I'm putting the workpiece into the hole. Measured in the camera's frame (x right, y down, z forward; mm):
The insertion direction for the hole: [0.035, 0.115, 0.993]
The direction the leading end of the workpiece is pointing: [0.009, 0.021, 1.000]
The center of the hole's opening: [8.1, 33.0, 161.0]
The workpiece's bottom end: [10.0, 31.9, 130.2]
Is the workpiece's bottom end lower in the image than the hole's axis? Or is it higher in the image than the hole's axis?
Lower
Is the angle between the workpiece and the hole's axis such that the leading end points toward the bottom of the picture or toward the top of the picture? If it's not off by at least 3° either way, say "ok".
Up
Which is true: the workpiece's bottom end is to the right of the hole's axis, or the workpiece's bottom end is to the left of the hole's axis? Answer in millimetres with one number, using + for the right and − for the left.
+3
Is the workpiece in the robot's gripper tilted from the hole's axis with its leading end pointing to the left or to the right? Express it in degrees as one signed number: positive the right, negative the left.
-1
